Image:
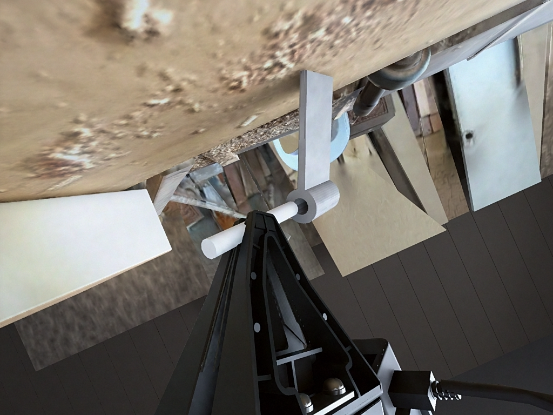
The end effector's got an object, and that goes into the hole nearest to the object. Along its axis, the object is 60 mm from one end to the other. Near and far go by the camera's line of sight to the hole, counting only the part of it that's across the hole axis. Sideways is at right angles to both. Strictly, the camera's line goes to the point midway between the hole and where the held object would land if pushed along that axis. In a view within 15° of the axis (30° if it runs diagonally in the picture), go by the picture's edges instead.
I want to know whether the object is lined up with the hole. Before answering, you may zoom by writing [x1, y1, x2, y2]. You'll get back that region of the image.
[240, 160, 340, 260]
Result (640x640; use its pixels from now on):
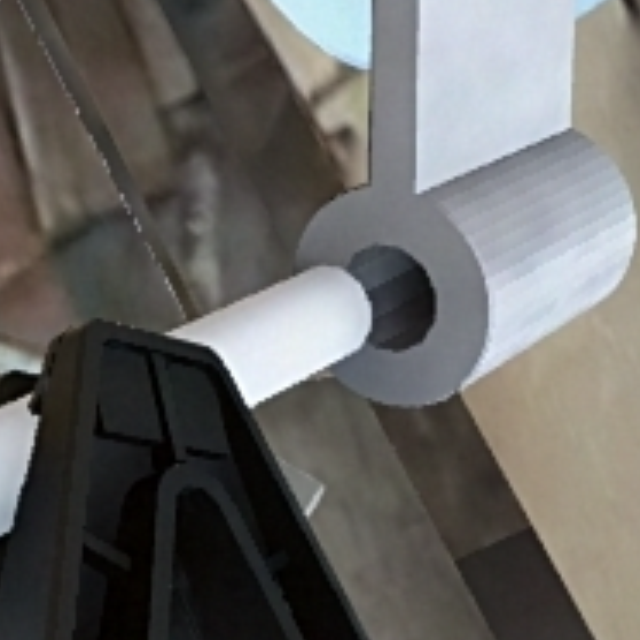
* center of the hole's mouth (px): [387, 298]
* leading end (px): [330, 310]
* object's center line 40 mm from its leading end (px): [25, 460]
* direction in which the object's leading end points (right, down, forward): [0.55, -0.24, 0.80]
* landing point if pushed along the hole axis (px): [347, 302]
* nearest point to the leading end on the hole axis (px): [371, 306]
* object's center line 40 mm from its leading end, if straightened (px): [18, 466]

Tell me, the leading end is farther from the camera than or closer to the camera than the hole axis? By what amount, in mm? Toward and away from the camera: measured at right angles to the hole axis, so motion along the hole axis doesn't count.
farther, 4 mm
